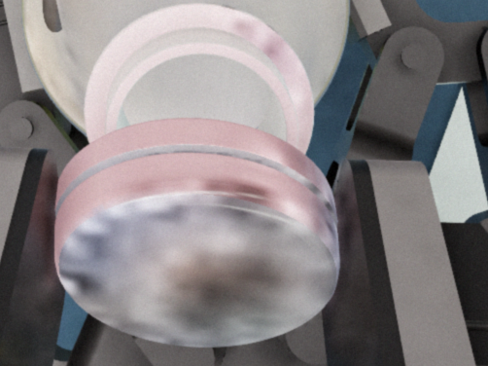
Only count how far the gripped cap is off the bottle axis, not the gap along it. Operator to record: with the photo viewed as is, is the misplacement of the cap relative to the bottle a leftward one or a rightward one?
Leftward

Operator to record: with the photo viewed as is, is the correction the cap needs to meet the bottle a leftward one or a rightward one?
Rightward

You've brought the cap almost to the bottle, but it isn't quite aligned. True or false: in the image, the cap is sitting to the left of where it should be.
True

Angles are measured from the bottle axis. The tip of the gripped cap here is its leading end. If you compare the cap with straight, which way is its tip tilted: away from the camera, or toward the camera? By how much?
Toward the camera, 28 degrees

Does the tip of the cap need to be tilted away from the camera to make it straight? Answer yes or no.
yes

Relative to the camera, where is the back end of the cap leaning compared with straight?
Away from the camera

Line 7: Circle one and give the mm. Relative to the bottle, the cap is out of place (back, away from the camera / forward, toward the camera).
Forward, toward the camera, 0.6 mm
